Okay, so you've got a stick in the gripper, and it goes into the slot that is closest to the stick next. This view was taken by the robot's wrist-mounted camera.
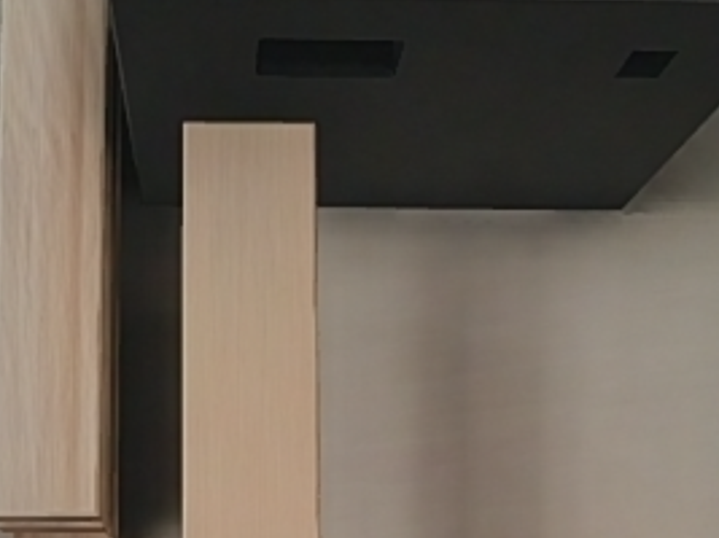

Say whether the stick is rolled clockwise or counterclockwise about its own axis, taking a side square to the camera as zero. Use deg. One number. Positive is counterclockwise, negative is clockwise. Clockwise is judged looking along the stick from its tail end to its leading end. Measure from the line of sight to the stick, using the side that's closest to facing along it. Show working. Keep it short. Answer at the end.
Across its leading end, its midline runs from (184, 132) to (313, 132)
Square to the camera, that would run from (184, 133) to (313, 132)
So it's rolled about 1° clockwise
Answer: -1
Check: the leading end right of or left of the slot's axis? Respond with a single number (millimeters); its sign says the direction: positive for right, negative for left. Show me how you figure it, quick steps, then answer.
Leading end at (248, 132), slot at (328, 59)
Gap along the axis ≈ 10.3 mm
Pushed straight in, it lands at (248, 59)
Its miss has a component of 79.8 px left
Scale that way ≈ 7.56 px/mm
Offset = 79.8 / 7.56 = 10.6 mm
Answer: -10.6
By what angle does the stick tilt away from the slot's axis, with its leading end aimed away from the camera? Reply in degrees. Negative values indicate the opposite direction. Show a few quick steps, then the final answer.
Leading end at (248, 132)
30 mm back along its center line: (250, 356)
If it were straight, that would be at (250, 354)
The difference has a component of 1.4 px away from the camera
At about 2.29 px/mm, that's 1.4 / 2.29 = 0.6 mm
Its tail end leans asin(0.6 / 30) = 1° that way, so its leading end points toward the camera
Answer: -1
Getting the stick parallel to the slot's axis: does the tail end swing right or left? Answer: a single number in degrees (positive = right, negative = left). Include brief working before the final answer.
Leading end at (248, 132)
30 mm back along its center line: (250, 356)
If it were straight, that would be at (250, 354)
The difference has a component of 0.6 px left
At about 7.83 px/mm, that's 0.6 / 7.83 = 0.1 mm
Its tail end leans asin(0.1 / 30) = 0° that way
Answer: 0
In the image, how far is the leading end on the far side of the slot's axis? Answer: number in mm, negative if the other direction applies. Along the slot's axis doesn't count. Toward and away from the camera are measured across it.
-0.6
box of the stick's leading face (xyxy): [182, 120, 315, 144]
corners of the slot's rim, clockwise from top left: (258, 38), (405, 40), (393, 78), (255, 76)
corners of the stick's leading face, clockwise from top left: (182, 120), (315, 120), (311, 144), (185, 144)
